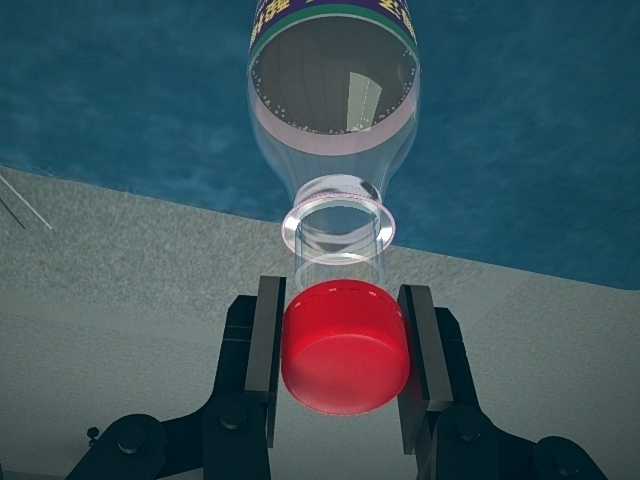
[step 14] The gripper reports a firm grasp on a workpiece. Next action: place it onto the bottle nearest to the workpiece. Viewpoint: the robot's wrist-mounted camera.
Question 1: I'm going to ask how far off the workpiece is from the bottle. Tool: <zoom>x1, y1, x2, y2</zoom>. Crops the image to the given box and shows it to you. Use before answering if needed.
<zoom>230, 190, 490, 450</zoom>
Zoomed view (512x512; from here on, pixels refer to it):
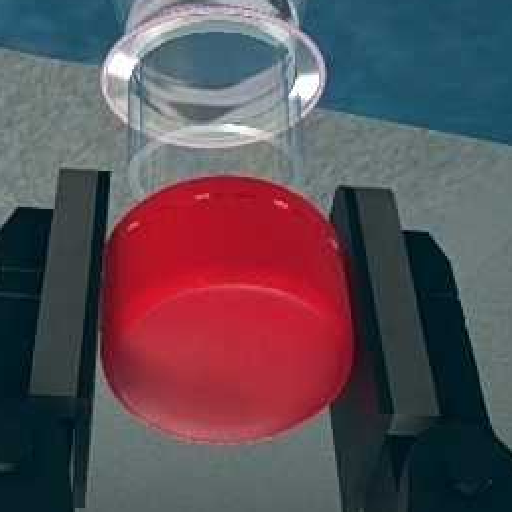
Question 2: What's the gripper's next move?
Swing the workpiece's tail end 18° farther from the camera, pivoting on its leading end. Move the workpiece 3.1 mm farther from the camera. Then push it straight on.
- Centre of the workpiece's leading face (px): (221, 268)
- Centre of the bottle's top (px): (216, 177)
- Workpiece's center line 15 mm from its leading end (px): (227, 356)
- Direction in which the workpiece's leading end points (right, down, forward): [-0.02, -0.57, 0.82]
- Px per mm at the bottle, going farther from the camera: 4.0
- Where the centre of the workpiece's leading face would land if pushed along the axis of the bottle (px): (218, 164)
